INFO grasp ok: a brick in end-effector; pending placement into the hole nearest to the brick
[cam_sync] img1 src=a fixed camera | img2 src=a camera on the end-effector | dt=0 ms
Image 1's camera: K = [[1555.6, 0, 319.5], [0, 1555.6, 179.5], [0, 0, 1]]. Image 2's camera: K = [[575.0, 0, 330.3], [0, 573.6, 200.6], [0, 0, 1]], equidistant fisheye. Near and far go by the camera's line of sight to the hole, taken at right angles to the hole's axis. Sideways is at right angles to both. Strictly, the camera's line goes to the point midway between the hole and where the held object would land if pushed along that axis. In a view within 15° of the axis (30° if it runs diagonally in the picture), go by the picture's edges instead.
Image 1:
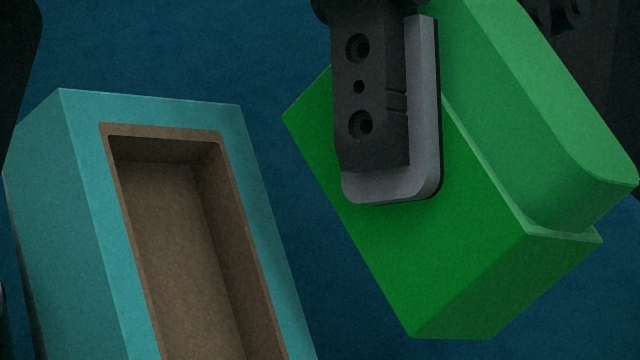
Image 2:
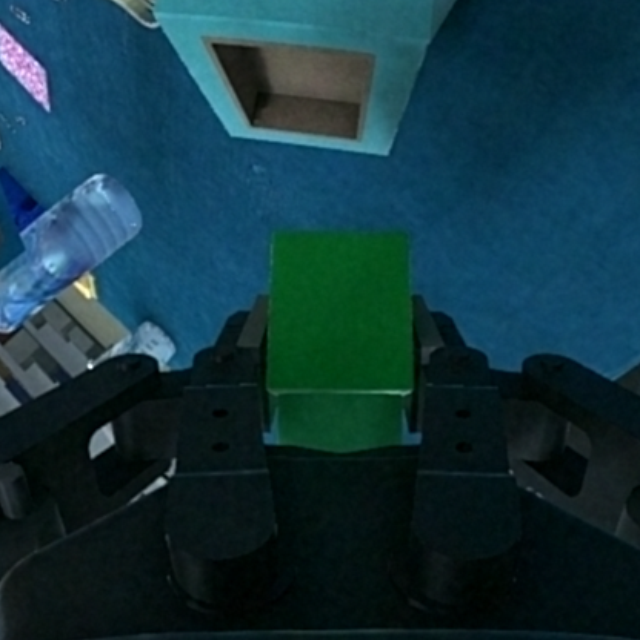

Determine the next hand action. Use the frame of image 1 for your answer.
Tilt the brick's tail end 9° toward the bottom of the picture and 12° to the near side, pivoting on its leading end. Shift the brick 17.3 mm toward the top of the picture and 11.1 mm to the near side. Then push it straight in.
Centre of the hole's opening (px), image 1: [199, 261]
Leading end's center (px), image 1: [384, 227]
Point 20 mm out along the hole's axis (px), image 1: [251, 225]
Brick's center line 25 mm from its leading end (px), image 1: [459, 156]
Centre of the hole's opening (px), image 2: [296, 99]
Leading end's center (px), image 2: [339, 268]
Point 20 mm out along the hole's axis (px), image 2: [285, 171]
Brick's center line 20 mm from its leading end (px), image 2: [339, 340]
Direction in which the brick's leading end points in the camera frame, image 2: [0.01, -0.92, 0.38]
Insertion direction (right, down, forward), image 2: [0.13, -0.98, 0.16]
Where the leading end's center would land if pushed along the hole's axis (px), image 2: [359, 119]
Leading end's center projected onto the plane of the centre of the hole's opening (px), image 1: [267, 303]
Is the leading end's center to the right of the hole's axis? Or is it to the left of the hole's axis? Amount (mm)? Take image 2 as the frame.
17.9 mm right
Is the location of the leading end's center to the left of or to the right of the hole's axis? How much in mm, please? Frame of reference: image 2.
17.9 mm right
